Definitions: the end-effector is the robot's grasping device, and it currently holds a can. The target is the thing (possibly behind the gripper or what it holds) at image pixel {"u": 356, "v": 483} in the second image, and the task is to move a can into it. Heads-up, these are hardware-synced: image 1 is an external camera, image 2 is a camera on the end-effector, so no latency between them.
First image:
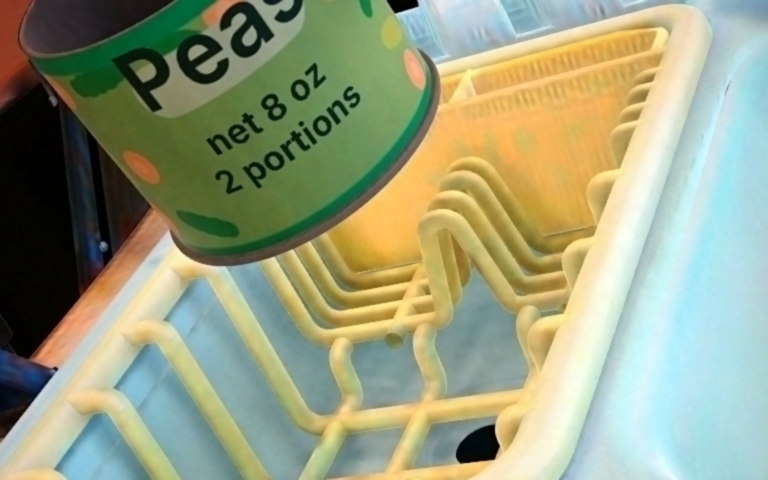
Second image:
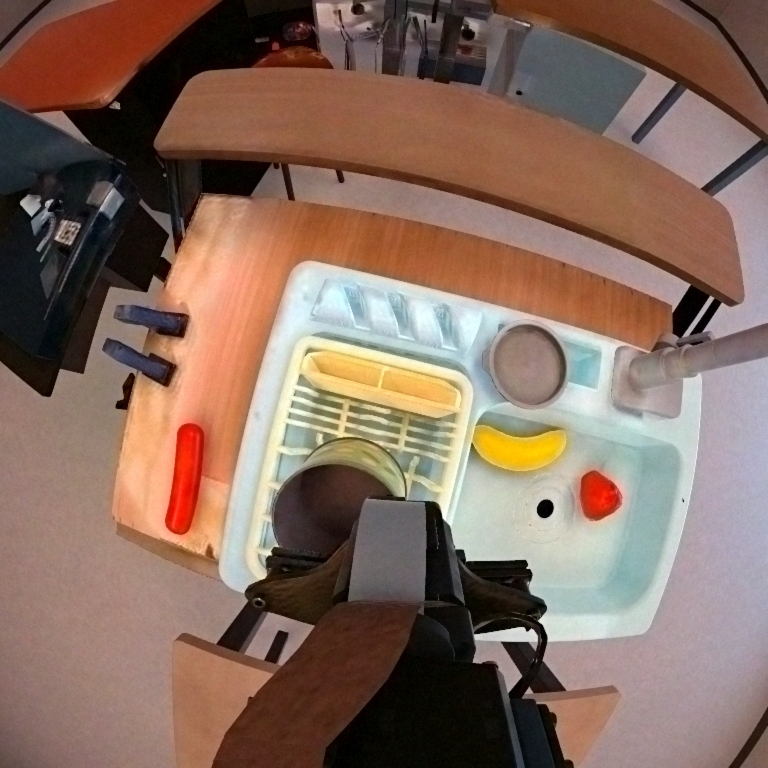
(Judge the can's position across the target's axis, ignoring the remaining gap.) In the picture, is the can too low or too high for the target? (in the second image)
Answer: It's too low in the picture.
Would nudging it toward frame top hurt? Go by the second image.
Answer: No
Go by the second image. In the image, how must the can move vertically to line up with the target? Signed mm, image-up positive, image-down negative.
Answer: +0.7 mm
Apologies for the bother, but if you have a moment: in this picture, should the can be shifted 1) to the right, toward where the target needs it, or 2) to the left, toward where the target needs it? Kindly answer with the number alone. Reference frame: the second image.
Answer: 1
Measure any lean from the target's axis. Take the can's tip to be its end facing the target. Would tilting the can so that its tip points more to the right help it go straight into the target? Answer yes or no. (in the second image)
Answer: no
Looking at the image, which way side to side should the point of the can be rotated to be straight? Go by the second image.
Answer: Left
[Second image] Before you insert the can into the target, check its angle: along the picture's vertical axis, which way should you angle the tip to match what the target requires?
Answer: Down
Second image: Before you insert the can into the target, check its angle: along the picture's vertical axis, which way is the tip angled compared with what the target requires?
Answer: Up
